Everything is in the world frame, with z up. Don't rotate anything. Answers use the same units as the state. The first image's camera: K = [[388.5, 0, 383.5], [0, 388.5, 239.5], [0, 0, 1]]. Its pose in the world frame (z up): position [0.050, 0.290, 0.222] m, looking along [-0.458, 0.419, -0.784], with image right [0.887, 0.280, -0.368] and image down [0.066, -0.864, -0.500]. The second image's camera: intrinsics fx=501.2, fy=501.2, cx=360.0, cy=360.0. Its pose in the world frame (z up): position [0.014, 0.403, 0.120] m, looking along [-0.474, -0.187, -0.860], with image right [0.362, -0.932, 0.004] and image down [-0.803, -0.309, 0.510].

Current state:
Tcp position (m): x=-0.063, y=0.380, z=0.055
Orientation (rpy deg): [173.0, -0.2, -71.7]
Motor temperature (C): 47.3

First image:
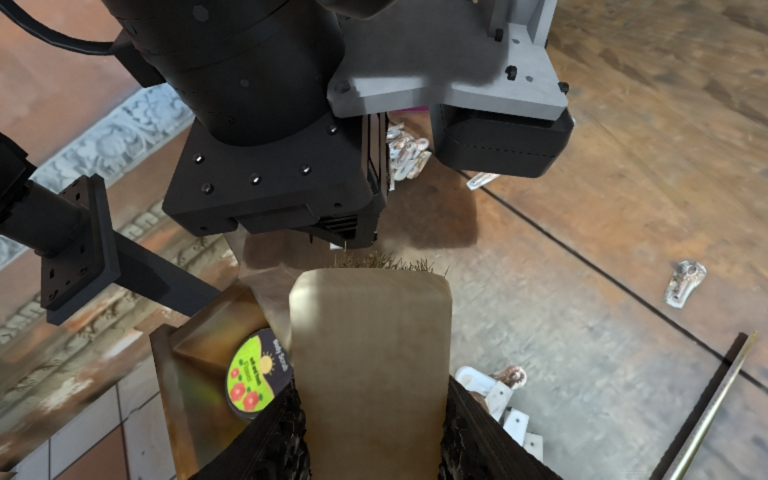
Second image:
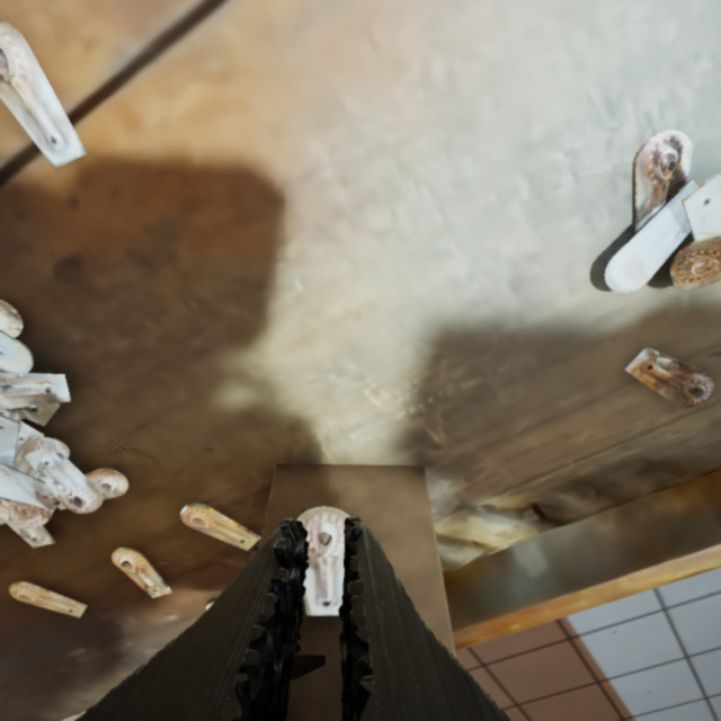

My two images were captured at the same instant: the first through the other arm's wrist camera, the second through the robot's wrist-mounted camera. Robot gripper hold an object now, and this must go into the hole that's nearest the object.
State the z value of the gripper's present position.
0.055 m

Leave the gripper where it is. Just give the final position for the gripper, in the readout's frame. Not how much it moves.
x=-0.063, y=0.380, z=0.055
